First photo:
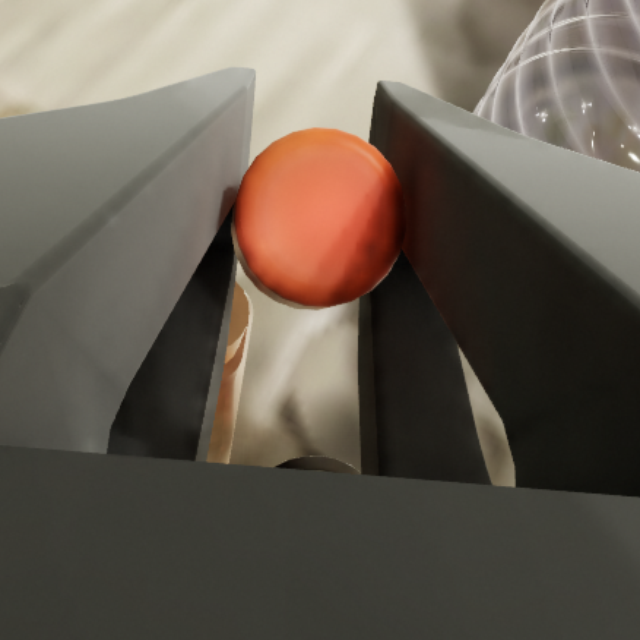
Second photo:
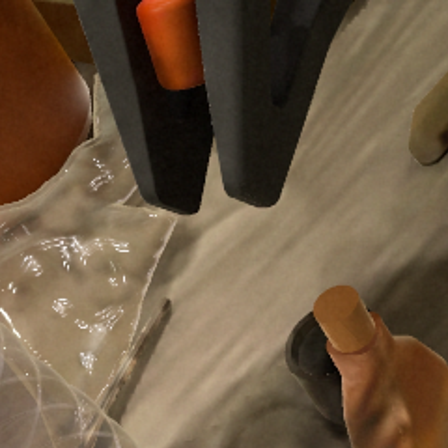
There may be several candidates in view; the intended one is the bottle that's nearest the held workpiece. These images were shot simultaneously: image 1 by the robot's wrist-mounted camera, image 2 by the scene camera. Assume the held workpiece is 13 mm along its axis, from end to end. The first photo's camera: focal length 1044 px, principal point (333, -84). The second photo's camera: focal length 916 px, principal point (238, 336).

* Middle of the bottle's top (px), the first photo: (211, 311)
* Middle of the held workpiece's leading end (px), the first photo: (310, 225)
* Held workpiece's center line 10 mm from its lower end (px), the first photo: (318, 216)
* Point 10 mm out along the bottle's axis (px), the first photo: (218, 285)
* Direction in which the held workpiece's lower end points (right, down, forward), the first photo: [-0.08, 0.34, 0.94]
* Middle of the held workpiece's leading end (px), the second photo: (198, 76)
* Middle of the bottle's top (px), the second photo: (335, 303)
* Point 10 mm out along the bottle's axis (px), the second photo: (314, 269)
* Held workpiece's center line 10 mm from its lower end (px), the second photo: (178, 14)
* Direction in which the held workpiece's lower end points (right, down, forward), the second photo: [0.29, 0.81, 0.51]
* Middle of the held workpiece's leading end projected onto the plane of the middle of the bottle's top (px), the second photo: (320, 277)
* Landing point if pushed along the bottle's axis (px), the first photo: (243, 379)

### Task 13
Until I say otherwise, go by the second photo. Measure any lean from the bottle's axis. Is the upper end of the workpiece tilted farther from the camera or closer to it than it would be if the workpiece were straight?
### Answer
farther

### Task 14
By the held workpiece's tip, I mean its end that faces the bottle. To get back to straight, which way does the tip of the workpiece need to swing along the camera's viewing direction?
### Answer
Away from the camera

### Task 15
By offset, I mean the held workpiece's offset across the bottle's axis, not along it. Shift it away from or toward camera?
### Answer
Toward

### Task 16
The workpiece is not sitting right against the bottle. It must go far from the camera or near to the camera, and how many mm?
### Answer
Near to the camera, by 8.8 mm.

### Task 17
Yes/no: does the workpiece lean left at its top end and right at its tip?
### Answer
no

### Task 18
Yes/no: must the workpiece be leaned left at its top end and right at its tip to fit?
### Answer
yes
